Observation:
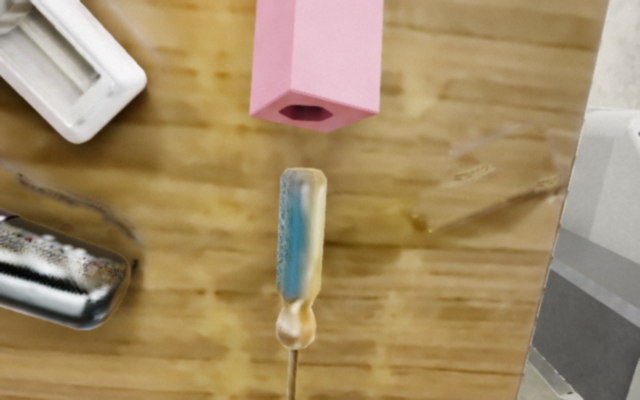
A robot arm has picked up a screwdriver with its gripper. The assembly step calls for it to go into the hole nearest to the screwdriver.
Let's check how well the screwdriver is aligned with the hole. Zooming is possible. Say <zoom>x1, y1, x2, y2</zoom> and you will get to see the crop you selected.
<zoom>90, 90, 400, 400</zoom>
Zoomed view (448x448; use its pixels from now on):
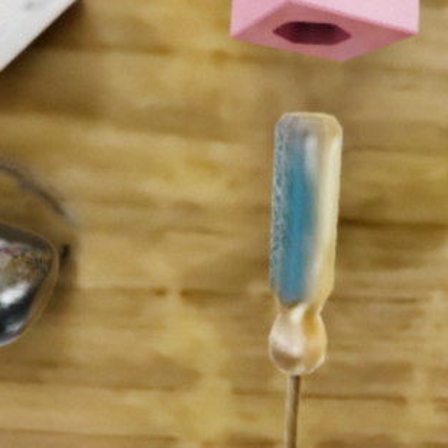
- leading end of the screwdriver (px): x=309, y=112
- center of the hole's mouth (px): x=312, y=34
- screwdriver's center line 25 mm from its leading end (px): x=303, y=230
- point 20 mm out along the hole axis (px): x=306, y=133
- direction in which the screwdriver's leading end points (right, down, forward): [0.06, -0.98, -0.18]
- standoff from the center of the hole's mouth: 15.1 mm
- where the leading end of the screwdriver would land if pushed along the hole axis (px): x=313, y=40
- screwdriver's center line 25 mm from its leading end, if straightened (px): x=303, y=236
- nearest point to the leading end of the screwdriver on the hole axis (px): x=308, y=109
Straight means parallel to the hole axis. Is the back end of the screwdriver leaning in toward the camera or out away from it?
away
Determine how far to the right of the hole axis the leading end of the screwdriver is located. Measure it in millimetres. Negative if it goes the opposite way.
0.3
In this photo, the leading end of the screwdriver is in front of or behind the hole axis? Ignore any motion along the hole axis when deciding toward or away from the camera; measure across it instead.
behind
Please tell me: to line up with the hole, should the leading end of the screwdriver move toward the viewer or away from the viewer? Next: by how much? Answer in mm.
4.1 mm toward
